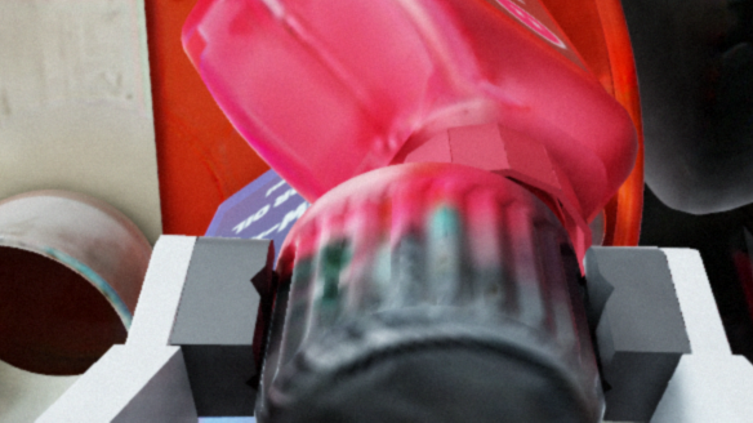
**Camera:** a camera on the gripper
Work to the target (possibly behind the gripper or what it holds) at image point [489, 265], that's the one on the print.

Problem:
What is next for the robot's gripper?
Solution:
Swing the held cap's tail end 9 degrees to the near side, pivoting on its leading end. Move the held cap 10.5 mm right and 13.4 mm to the far side. Then push it straight on.
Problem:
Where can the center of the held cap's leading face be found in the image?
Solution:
(427, 291)
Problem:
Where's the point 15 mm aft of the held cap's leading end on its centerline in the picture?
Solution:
(429, 370)
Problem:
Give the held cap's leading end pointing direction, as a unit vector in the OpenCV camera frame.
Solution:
[-0.03, -0.42, 0.90]
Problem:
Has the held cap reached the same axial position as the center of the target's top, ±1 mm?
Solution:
no
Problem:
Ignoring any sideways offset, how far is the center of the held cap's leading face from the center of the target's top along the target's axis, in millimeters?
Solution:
27.1 mm
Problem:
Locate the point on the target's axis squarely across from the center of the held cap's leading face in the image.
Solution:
(507, 360)
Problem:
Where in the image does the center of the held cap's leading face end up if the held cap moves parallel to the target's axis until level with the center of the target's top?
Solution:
(423, 206)
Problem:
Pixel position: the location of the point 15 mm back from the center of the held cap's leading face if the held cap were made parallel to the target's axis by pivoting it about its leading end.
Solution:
(430, 355)
